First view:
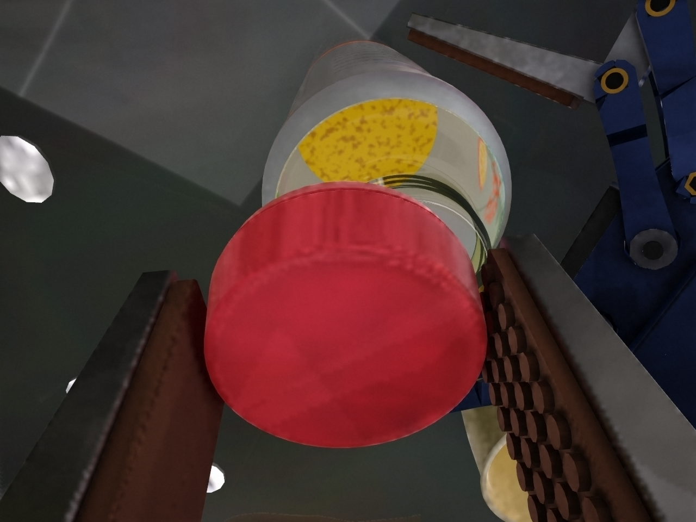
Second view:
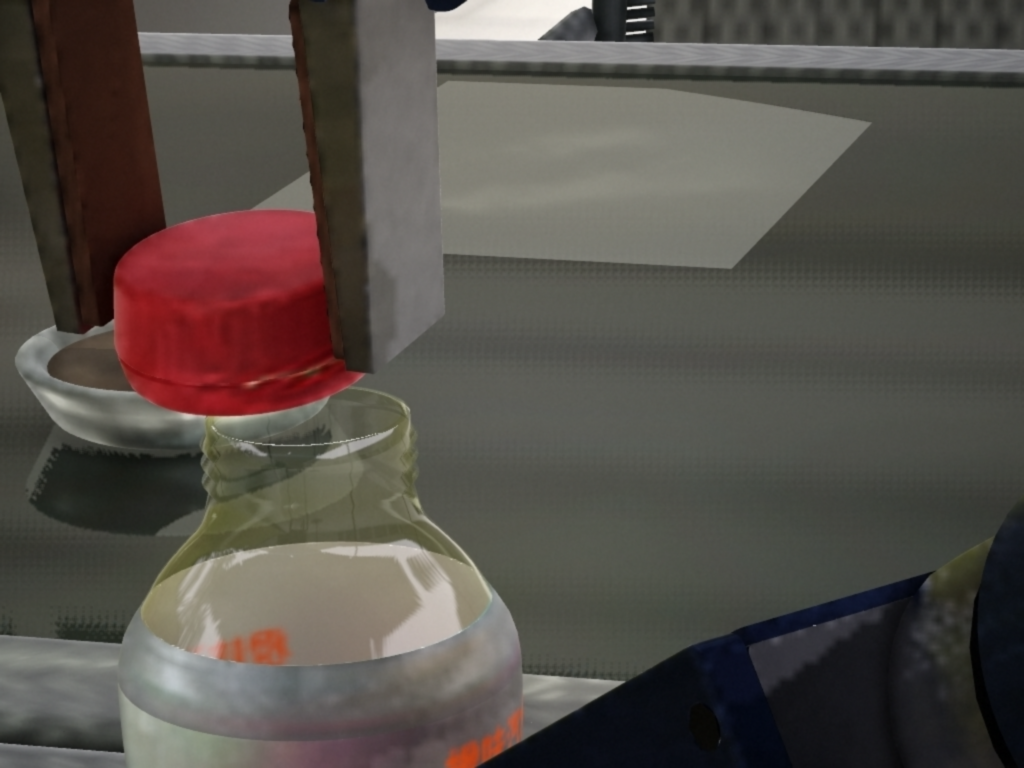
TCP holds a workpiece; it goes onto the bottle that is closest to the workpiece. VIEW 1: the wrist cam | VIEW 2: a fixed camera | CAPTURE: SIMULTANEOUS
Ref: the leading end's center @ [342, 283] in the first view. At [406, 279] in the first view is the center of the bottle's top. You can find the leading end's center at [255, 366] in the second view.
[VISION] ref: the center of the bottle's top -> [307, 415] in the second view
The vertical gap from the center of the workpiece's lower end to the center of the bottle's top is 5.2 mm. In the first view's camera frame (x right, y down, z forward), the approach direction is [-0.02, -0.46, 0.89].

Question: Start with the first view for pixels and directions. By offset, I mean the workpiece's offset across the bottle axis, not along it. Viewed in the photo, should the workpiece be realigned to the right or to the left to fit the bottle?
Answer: Right
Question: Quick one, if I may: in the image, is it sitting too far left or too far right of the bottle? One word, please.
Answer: left
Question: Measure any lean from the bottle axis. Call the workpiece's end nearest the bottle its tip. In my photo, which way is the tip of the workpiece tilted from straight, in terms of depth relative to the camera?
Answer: Toward the camera
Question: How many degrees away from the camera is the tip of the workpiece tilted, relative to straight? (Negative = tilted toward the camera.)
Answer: -7.8°
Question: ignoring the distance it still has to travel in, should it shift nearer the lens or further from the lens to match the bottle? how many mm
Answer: further from the lens, 4 mm
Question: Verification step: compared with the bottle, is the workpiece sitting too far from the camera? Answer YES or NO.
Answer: NO
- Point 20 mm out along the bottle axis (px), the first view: [424, 351]
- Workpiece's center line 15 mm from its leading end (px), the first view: [346, 351]
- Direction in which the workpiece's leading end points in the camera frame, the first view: [-0.04, -0.57, 0.82]
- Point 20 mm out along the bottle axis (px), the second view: [300, 281]
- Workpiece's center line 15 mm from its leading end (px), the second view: [242, 271]
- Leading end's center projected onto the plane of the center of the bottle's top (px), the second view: [256, 400]
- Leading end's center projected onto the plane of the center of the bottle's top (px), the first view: [342, 268]
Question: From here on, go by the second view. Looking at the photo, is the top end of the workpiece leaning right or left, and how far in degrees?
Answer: Left, 3.8°
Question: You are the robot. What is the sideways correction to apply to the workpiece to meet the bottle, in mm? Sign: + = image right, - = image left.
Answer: +7 mm
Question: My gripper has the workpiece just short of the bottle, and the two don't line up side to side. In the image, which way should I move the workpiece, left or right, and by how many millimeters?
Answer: Right, 7 mm
